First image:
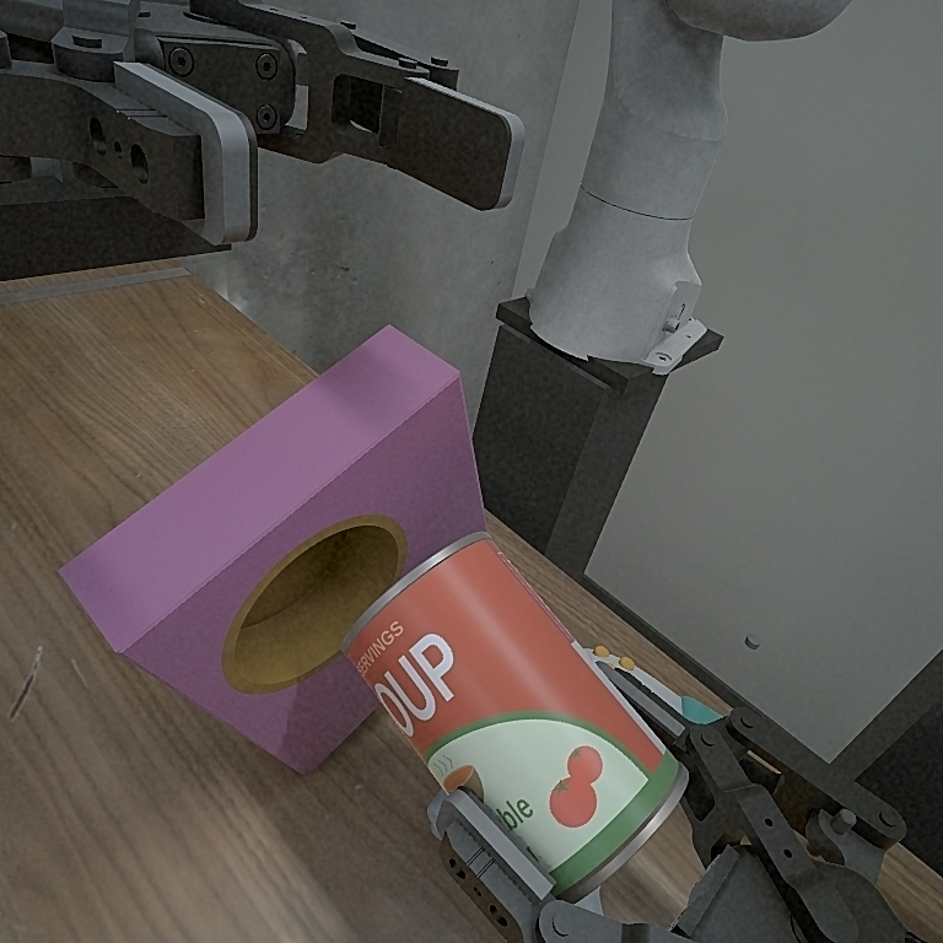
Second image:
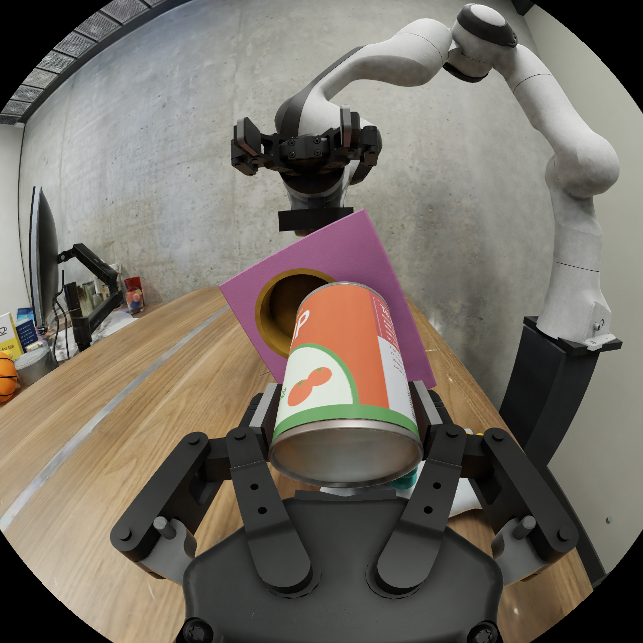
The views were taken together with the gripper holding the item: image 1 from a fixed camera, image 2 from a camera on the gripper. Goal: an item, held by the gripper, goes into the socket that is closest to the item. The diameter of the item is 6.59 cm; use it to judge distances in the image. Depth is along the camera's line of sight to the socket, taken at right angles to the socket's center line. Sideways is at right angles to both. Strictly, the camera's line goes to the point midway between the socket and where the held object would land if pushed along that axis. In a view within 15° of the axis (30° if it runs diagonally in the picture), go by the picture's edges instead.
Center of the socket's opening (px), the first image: [323, 606]
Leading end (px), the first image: [417, 591]
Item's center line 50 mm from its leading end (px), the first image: [506, 706]
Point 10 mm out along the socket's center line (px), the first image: [341, 625]
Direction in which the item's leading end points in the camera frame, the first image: [-0.63, -0.73, 0.28]
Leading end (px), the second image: [343, 323]
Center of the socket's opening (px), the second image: [303, 318]
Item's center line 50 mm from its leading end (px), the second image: [345, 378]
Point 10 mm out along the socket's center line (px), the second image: [301, 322]
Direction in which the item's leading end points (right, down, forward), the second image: [0.05, -0.59, 0.81]
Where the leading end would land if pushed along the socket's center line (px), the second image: [343, 317]
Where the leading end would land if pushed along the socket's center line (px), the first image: [391, 567]

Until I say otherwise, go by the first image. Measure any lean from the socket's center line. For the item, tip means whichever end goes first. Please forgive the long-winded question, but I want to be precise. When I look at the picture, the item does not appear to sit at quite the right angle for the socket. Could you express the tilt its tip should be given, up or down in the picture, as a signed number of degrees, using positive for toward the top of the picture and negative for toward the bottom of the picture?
-8°

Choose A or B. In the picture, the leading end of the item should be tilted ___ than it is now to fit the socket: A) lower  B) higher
A

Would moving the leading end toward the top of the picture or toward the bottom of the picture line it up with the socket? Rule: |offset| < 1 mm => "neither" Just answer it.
Down

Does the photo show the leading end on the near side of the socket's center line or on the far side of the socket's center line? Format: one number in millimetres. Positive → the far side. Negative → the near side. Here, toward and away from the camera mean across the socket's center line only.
+15.8

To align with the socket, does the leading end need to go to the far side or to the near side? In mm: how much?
Near side, 15.8 mm

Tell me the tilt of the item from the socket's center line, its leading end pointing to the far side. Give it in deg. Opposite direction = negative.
-14

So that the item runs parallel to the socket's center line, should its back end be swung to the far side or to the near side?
Near side

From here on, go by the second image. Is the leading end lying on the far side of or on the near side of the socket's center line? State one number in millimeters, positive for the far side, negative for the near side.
-6.9

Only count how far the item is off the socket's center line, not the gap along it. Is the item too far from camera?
No

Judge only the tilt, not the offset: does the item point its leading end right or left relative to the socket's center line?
Left
